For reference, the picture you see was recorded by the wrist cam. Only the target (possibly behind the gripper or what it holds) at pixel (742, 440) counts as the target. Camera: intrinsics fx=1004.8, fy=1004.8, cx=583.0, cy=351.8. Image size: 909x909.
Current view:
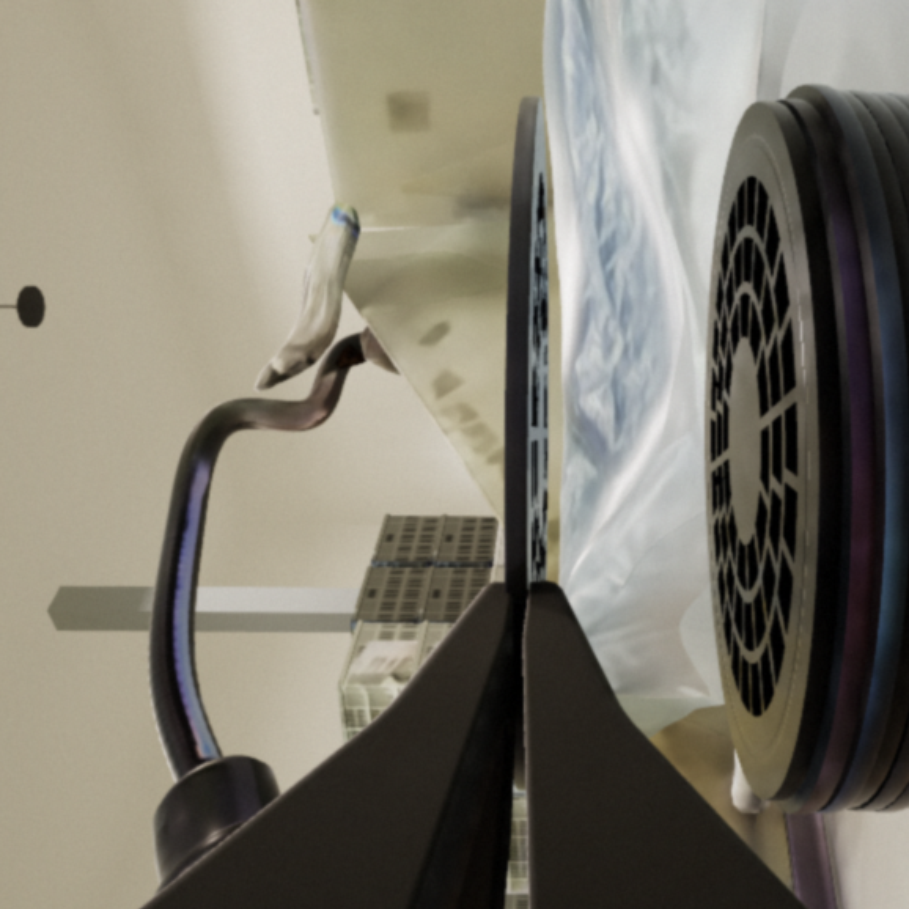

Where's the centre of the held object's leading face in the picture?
[541, 433]

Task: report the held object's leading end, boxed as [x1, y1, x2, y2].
[527, 96, 548, 789]

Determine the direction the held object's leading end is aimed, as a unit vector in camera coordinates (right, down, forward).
[1.00, 0.00, 0.01]

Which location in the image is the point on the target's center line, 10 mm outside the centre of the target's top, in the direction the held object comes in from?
[676, 439]

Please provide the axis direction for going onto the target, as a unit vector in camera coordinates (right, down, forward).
[1.00, 0.01, -0.01]

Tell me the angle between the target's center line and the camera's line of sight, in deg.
81

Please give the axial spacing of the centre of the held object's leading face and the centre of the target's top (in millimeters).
30.6

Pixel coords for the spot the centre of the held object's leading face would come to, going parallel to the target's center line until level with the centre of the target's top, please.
[742, 434]

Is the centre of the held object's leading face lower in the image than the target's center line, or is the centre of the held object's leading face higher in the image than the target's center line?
Higher

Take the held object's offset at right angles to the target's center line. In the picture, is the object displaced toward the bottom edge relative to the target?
No

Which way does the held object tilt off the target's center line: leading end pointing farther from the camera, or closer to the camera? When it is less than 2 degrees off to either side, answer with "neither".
neither

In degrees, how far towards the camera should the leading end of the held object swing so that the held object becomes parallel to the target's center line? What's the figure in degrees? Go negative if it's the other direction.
1
